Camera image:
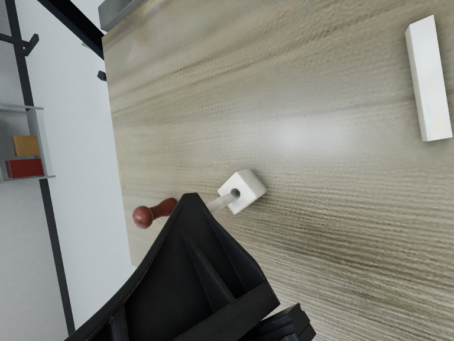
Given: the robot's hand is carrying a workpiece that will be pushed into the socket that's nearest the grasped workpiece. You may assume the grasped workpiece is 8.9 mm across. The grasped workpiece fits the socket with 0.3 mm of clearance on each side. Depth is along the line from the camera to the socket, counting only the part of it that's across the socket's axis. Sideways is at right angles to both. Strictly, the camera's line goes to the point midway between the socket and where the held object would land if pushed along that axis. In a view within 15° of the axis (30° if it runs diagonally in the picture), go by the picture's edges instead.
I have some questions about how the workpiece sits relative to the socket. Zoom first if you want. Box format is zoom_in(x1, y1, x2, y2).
zoom_in(170, 160, 270, 260)
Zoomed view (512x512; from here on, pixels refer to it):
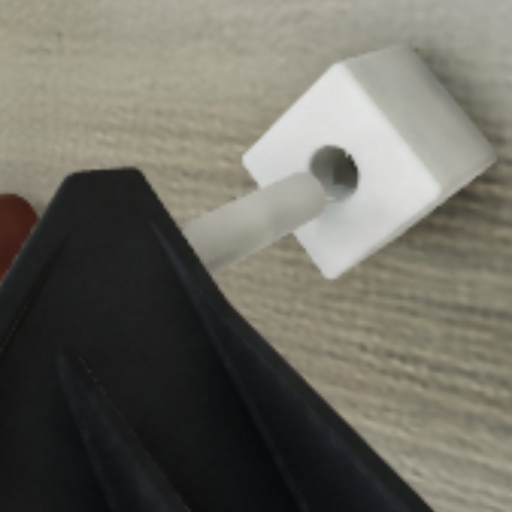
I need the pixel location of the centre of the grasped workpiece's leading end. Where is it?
(306, 194)
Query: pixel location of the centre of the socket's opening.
(332, 174)
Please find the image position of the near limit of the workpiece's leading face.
(323, 186)
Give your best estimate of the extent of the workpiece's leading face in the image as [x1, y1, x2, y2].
[286, 170, 327, 218]
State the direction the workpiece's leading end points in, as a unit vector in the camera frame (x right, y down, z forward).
[0.61, -0.18, 0.77]
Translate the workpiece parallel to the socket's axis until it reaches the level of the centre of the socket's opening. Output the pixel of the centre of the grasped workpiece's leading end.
(314, 190)
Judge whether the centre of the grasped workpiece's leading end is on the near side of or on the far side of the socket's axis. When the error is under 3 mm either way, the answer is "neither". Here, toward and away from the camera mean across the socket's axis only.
Far side
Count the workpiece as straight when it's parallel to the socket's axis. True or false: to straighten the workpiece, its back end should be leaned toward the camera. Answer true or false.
true
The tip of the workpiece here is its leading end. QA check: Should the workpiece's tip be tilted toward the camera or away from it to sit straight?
The tip should be tilted 6° away from the camera.
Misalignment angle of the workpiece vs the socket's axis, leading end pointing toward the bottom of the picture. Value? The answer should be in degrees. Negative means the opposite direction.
0
